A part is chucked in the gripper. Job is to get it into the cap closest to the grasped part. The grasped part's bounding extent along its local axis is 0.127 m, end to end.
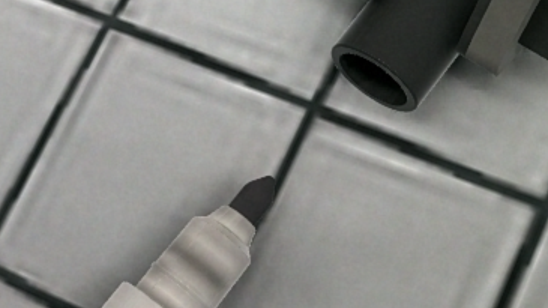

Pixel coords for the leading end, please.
[272, 177]
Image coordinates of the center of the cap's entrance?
[372, 79]
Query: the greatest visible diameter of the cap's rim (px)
80
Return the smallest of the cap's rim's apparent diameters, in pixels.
27
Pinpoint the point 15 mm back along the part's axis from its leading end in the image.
[209, 255]
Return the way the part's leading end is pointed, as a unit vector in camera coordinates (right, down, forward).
[0.63, -0.76, 0.12]
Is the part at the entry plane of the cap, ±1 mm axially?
No
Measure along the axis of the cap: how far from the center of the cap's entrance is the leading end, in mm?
22 mm
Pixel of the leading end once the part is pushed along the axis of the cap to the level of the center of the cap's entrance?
[359, 65]
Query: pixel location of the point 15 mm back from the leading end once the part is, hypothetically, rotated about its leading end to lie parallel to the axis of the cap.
[210, 256]
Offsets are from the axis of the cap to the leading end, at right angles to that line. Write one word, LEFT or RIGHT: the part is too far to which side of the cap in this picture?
LEFT
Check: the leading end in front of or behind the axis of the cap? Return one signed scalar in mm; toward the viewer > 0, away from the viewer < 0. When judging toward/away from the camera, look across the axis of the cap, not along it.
+2
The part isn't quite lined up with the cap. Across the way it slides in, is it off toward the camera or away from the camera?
toward
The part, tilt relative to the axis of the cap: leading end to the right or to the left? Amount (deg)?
1° right
